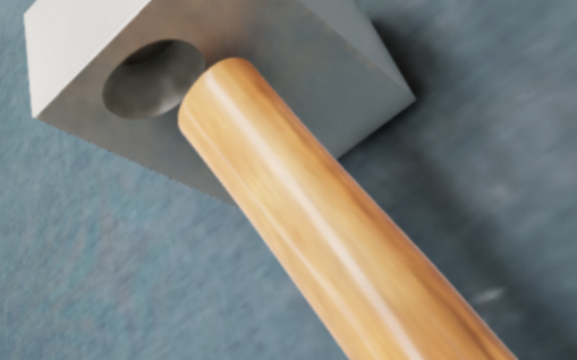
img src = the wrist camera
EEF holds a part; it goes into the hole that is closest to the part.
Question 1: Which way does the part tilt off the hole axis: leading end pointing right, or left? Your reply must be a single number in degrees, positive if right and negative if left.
-15

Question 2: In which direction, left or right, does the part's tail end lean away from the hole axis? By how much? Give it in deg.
right, 15°

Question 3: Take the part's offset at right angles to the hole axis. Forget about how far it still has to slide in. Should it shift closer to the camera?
Yes

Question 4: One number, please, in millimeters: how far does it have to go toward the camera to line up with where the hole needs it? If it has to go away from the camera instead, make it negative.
+2.4 mm

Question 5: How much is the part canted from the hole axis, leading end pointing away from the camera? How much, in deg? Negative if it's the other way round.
6

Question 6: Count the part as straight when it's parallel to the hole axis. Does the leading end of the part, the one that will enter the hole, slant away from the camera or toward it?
away

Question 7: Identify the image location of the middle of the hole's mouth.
[153, 81]

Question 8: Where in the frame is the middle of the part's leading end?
[214, 96]

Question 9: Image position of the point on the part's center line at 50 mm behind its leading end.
[305, 203]

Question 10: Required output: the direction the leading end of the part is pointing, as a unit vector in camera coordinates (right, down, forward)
[-0.48, -0.59, 0.65]

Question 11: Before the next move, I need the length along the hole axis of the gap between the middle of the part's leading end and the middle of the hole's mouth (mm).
10.0 mm

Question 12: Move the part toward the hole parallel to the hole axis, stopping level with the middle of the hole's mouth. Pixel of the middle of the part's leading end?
[207, 73]

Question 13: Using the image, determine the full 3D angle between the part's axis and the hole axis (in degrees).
16°
